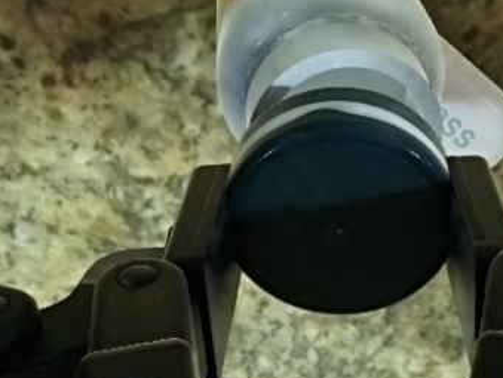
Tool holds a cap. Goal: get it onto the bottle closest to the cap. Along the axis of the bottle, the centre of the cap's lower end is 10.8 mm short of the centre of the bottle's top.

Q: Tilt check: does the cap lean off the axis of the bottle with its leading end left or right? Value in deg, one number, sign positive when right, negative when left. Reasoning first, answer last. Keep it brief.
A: Leading end at [339, 183]
10 mm back along its center line: [339, 214]
If it were straight, that would be at [345, 215]
The difference has a component of 6.2 px left
At about 5.75 px/mm, that's 6.2 / 5.75 = 1.1 mm
Its back end leans asin(1.1 / 10) = 6° that way, so its leading end points right
Answer: 6
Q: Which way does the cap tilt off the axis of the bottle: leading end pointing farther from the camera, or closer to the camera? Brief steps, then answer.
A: Leading end at [339, 183]
10 mm back along its center line: [339, 214]
If it were straight, that would be at [345, 215]
The difference has a component of 1.5 px closer to the camera
At about 4.61 px/mm, that's 1.5 / 4.61 = 0.3 mm
Its back end leans asin(0.3 / 10) = 2° that way, so its leading end points farther from the camera
Answer: farther
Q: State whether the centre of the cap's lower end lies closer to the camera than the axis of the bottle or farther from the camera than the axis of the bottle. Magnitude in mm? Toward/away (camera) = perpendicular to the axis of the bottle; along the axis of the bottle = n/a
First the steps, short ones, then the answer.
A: Leading end at [339, 183], bottle at [346, 139]
Gap along the axis ≈ 10.8 mm
Pushed straight on, it lands at [332, 152]
Its miss has a component of 9.8 px farther from the camera
Scale that way ≈ 4.33 px/mm
Offset = 9.8 / 4.33 = 2.3 mm
Answer: 2.3 mm farther
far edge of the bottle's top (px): [362, 216]
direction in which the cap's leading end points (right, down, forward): [0.06, -0.50, 0.87]
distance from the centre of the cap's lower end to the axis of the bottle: 3.8 mm
